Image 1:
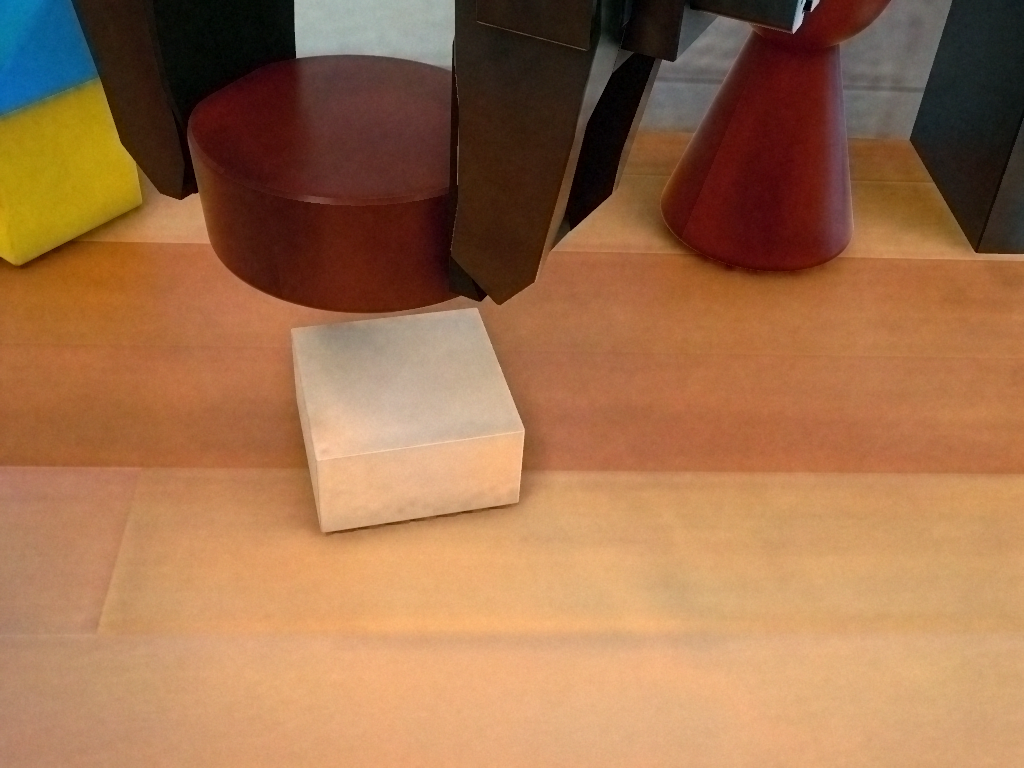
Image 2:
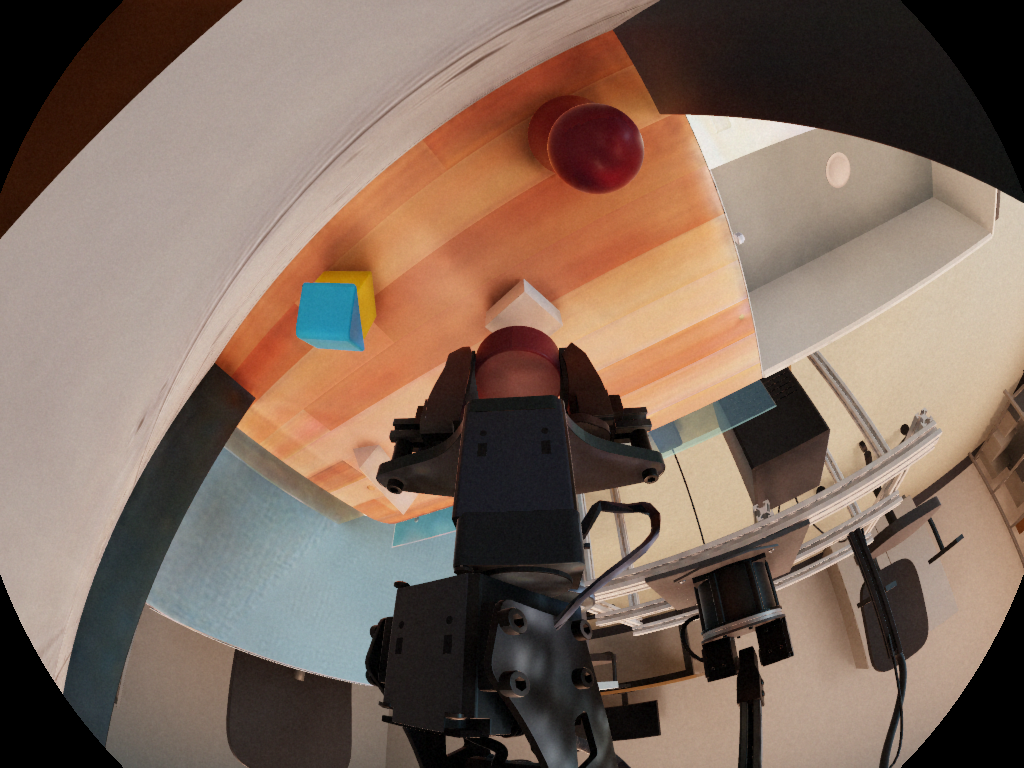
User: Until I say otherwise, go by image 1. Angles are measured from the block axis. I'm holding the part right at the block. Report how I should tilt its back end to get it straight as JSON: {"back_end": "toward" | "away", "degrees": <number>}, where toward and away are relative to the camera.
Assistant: {"back_end": "toward", "degrees": 2}

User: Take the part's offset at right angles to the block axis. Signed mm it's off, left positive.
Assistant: 5 mm

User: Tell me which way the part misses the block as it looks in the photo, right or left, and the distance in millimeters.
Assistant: Left, 5 millimeters

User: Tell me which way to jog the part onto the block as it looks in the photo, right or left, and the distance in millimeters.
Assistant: Right, 5 millimeters
